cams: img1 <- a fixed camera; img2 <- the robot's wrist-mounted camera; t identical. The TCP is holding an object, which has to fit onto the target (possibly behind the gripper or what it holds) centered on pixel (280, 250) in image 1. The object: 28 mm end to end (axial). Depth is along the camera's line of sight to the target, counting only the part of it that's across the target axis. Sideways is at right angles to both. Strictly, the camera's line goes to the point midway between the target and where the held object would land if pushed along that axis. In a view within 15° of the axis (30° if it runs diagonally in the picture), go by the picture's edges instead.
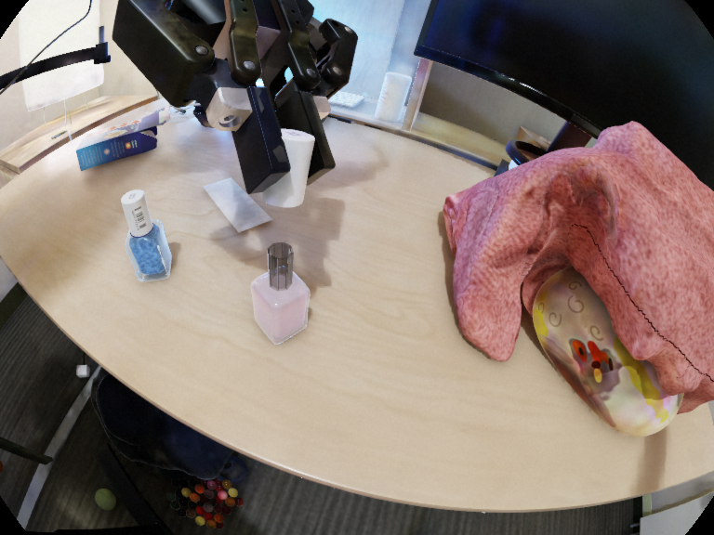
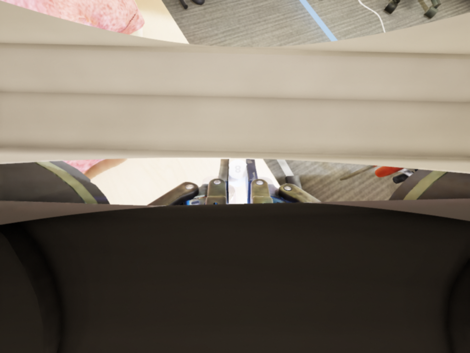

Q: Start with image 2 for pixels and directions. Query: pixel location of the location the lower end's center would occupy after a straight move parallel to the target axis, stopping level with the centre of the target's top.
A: [231, 187]

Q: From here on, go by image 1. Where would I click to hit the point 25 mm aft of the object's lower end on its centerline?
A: [291, 139]

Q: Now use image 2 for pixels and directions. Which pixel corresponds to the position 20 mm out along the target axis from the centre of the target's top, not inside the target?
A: [231, 185]

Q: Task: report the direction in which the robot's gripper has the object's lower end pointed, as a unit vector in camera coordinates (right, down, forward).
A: [-0.02, 0.25, 0.97]

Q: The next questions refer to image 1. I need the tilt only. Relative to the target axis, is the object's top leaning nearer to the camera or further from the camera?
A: further

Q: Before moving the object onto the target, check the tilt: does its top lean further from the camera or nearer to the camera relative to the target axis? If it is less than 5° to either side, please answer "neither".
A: further

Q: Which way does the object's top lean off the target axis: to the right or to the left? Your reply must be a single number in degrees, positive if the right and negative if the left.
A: 5.2

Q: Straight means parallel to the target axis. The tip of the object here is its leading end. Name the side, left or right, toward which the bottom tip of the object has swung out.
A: left

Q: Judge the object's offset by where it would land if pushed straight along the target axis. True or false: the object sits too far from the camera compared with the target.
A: False

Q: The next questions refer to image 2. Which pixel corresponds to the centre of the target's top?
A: [228, 190]

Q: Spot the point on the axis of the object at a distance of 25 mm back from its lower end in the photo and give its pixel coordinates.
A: [237, 170]

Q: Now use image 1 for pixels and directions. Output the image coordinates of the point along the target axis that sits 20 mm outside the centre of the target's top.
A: [281, 218]

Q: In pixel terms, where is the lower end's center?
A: [282, 198]

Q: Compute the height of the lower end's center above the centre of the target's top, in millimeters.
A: 34.1 mm

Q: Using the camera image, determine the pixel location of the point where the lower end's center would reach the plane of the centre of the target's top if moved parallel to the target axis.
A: [280, 257]

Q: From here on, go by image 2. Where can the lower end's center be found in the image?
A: [237, 177]

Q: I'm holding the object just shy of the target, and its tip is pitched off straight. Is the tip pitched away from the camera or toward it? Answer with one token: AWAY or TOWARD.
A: AWAY
